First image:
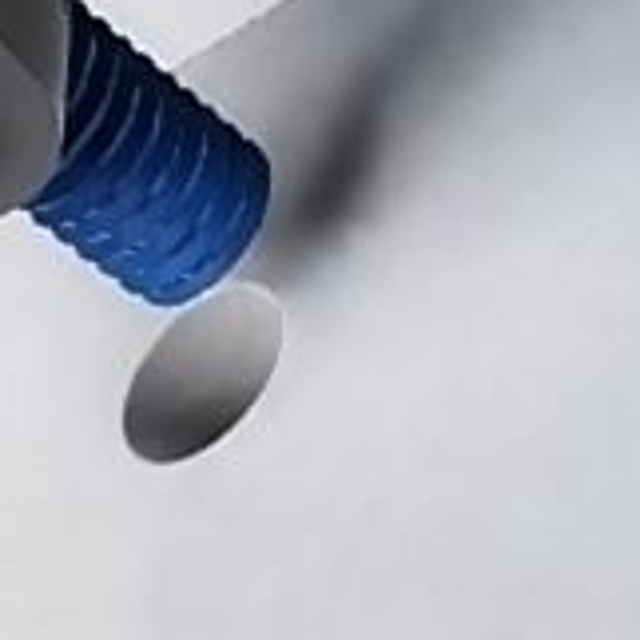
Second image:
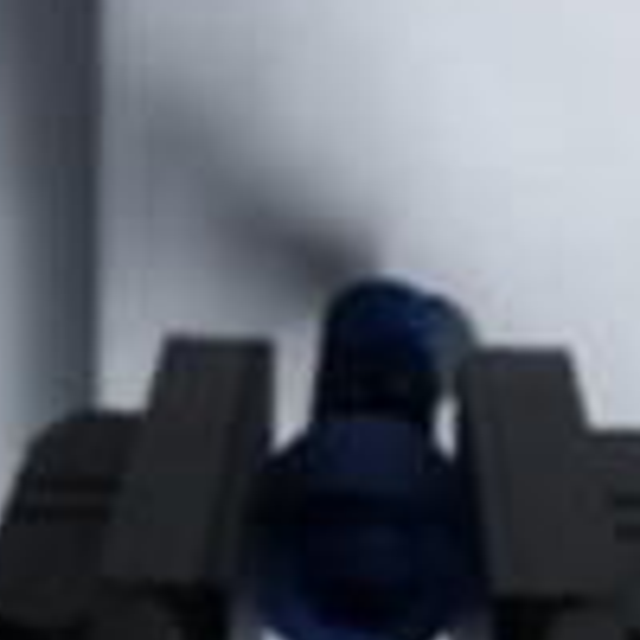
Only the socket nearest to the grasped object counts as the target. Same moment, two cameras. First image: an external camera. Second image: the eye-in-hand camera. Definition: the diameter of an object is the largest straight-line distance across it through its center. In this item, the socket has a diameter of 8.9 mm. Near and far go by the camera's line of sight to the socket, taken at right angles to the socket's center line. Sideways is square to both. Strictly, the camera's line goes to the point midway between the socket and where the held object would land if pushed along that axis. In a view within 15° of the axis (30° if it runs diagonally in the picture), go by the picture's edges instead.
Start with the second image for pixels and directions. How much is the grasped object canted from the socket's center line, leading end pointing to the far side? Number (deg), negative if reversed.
-1
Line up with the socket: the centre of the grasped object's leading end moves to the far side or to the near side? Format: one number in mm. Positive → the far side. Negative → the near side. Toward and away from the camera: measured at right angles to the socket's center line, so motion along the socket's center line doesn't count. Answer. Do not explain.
4
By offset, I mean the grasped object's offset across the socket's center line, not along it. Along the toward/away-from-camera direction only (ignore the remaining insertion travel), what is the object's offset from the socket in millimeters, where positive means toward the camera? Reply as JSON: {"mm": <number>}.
{"mm": 4}
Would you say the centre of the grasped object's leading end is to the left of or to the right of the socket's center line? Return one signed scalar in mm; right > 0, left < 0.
-2
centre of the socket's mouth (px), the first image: [199, 370]
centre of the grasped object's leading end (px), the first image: [200, 225]
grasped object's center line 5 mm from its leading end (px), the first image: [118, 160]
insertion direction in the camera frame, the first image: [0.72, 0.55, 0.43]
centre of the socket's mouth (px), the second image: [414, 350]
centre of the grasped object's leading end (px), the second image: [382, 329]
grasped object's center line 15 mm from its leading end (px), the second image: [369, 453]
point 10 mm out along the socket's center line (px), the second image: [407, 425]
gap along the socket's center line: 5 mm
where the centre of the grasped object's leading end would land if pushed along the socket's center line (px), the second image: [386, 292]
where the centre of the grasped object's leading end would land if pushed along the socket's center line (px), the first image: [281, 292]
